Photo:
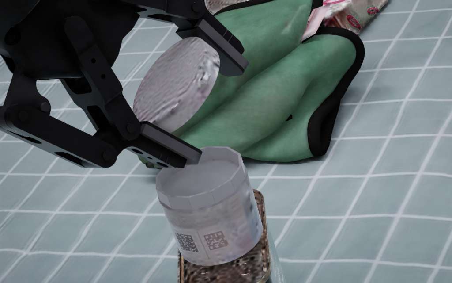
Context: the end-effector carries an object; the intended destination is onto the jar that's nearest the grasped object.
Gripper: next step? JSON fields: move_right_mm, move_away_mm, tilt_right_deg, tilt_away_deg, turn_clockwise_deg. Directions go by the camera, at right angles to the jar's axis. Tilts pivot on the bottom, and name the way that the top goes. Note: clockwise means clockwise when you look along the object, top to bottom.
{"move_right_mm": -5.8, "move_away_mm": -4.5, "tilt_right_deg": 31, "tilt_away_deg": 4, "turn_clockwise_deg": 0}
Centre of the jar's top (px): x=198, y=171
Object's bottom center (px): x=182, y=91
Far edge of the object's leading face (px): x=173, y=68
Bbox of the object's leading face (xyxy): [147, 47, 220, 136]
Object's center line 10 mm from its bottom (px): x=168, y=80
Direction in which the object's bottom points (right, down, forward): [0.70, 0.52, 0.48]
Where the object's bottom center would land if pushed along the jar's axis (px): x=207, y=163
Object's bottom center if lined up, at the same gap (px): x=173, y=98
